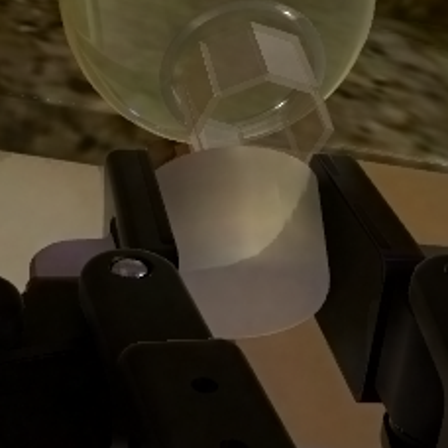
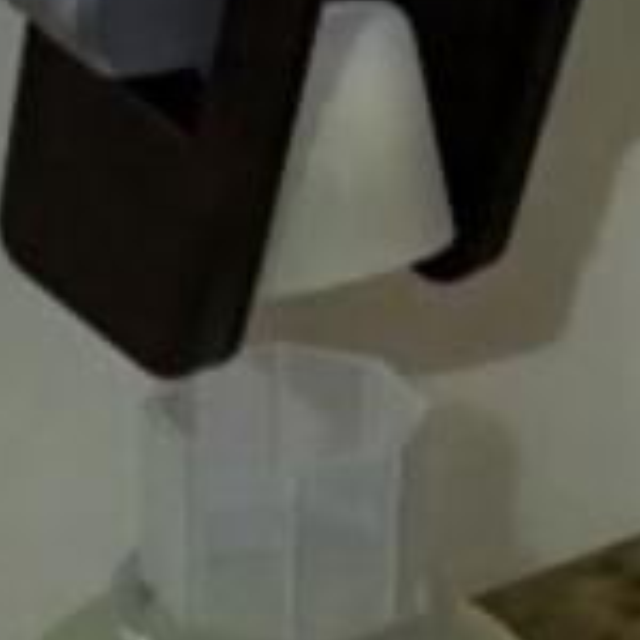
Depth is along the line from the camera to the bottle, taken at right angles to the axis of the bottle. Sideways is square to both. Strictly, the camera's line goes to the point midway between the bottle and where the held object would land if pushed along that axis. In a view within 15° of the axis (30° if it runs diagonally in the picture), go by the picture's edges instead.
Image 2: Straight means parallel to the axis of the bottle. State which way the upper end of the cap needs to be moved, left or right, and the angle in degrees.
Right, 12.1 degrees
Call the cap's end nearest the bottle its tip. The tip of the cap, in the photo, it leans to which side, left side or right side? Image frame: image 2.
right
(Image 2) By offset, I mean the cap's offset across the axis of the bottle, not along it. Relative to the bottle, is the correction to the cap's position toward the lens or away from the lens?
Toward the lens
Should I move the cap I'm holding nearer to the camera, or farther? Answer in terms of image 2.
I should move it nearer.
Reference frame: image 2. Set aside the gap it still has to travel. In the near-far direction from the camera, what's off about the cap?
It's too far from the camera.
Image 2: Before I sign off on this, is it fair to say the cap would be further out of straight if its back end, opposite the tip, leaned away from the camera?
Yes
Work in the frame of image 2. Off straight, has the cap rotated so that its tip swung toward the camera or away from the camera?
Toward the camera
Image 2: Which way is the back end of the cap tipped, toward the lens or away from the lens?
Away from the lens
